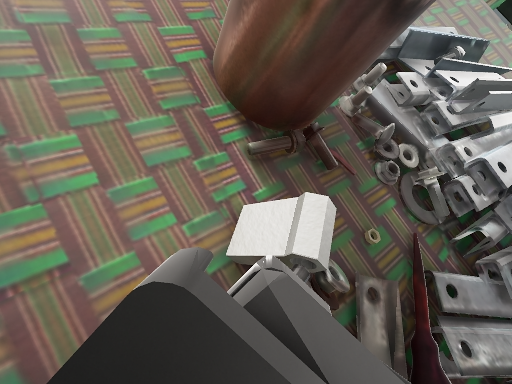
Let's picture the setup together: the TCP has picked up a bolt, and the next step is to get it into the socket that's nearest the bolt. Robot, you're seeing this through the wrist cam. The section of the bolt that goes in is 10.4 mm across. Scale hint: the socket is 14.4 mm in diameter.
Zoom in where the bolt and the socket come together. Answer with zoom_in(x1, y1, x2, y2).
zoom_in(260, 230, 360, 330)
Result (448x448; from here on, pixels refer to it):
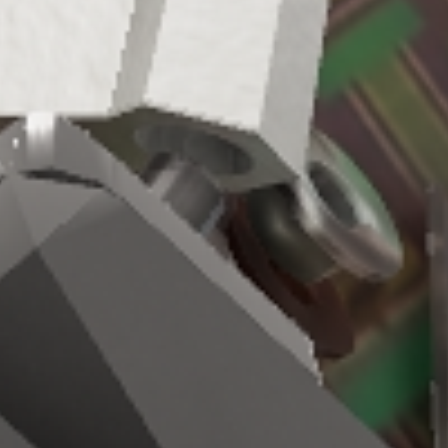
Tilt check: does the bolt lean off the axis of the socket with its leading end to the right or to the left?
Right
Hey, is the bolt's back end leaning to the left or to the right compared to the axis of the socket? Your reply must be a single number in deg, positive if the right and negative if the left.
-21.4
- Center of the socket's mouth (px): (192, 151)
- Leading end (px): (192, 174)
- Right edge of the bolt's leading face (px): (230, 200)
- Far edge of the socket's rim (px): (189, 170)
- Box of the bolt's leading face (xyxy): [155, 144, 230, 203]
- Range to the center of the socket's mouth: 14.7 cm
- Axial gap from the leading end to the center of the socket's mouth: 2.2 mm
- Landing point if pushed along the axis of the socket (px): (195, 156)
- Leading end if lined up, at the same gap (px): (189, 168)
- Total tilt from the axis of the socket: 21.5 deg
